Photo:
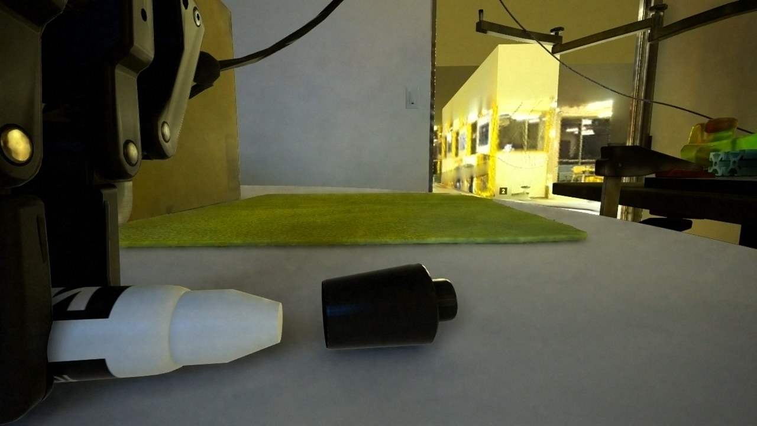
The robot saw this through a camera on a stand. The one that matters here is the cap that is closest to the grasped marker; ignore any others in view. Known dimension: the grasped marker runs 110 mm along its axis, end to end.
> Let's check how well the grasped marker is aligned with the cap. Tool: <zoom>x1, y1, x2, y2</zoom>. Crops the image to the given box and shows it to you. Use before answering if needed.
<zoom>0, 6, 420, 426</zoom>
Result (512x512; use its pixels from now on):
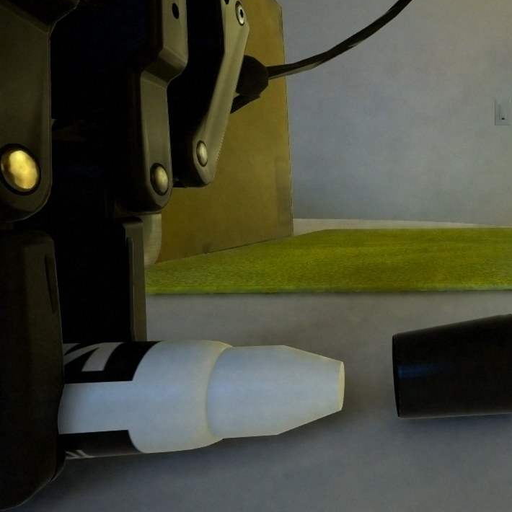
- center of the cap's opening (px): (397, 375)
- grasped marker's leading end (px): (341, 385)
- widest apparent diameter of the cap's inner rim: 82 px
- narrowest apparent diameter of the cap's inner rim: 5 px
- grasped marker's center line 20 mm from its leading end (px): (217, 391)
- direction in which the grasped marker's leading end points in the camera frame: [0.99, 0.00, 0.15]
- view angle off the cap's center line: 86°
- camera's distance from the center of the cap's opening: 8.2 cm
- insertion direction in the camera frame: [0.97, -0.05, 0.23]
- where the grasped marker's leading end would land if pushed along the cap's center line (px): (398, 378)
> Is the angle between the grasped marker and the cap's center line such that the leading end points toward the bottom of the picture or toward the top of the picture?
down
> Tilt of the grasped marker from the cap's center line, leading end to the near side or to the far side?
near side
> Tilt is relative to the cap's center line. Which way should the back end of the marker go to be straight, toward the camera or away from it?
Toward the camera, by 4°.
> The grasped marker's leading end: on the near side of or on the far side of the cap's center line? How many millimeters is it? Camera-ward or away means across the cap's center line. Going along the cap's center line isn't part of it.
Unclear from this view: somewhere between 10.0 mm to the near side and 3.0 mm to the far side. A closer look or another angle would help.
